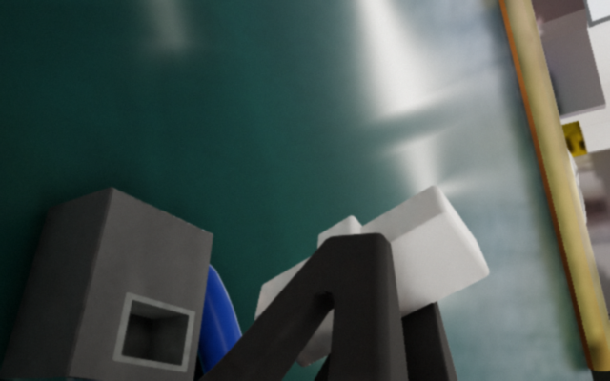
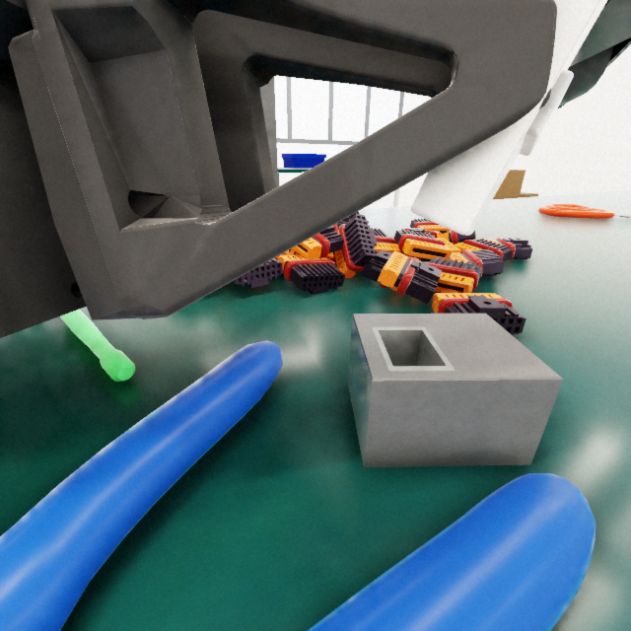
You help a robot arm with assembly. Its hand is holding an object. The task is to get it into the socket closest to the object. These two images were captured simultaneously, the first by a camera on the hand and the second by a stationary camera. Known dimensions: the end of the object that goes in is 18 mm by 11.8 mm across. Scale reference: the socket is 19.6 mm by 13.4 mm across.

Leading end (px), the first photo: (280, 326)
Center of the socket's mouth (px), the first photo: (157, 333)
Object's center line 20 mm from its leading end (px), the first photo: (350, 288)
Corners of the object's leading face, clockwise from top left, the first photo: (259, 285), (304, 333), (301, 369), (251, 319)
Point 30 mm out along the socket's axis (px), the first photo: (246, 326)
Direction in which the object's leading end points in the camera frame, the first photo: [-0.80, 0.51, 0.32]
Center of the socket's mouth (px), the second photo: (409, 346)
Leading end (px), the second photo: (442, 225)
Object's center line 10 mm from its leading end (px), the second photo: (467, 178)
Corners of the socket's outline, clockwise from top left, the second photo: (378, 330), (422, 330), (446, 365), (393, 366)
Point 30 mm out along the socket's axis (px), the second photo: (424, 237)
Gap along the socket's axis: 34 mm
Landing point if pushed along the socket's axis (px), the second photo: (420, 360)
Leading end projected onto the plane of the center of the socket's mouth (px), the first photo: (179, 334)
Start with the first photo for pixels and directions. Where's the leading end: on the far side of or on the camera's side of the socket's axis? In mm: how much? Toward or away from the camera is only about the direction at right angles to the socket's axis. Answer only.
7 mm to the far side
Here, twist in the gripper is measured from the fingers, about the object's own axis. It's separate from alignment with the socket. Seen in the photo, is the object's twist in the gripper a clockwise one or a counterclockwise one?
It's a clockwise twist.
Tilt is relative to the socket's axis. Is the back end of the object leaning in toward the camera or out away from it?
away
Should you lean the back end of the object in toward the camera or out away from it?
toward
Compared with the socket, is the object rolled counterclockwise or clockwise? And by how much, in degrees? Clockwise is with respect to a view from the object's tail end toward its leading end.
30.8° clockwise
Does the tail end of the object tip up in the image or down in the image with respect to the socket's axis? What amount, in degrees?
20.2° up
